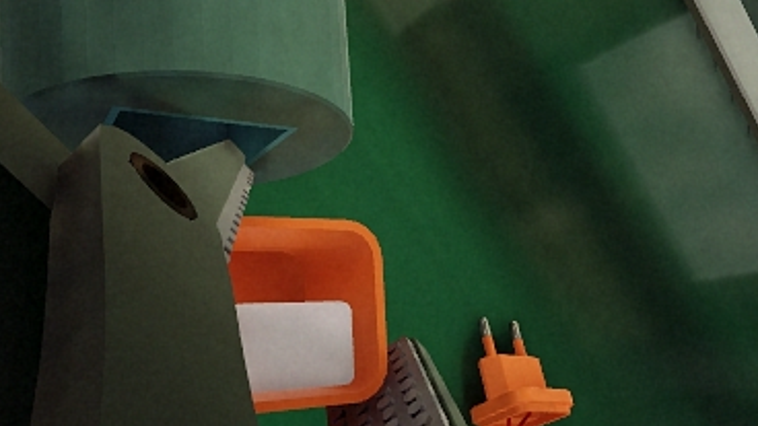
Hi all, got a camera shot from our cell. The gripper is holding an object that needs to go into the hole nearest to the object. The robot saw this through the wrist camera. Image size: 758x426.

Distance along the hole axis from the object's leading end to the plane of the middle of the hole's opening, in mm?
21.9 mm
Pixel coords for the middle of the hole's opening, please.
[184, 147]
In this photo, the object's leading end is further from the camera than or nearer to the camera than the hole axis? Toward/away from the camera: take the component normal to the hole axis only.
Nearer
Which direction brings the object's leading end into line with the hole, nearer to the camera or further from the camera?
Further
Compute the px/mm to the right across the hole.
4.7
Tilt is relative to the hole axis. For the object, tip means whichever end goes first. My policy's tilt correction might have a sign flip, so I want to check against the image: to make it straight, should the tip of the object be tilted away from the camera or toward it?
The tip should be tilted away from the camera.
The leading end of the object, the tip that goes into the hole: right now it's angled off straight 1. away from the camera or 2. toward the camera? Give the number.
2
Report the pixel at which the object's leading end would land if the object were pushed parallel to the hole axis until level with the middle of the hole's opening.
[258, 123]
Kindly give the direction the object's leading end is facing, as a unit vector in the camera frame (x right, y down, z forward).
[-0.05, -1.00, 0.05]
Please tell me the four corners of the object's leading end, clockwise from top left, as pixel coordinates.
[174, 243], [222, 215], [367, 220], [294, 245]
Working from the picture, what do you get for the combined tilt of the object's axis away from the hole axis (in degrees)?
2.2°
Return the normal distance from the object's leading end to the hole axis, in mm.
20.5 mm
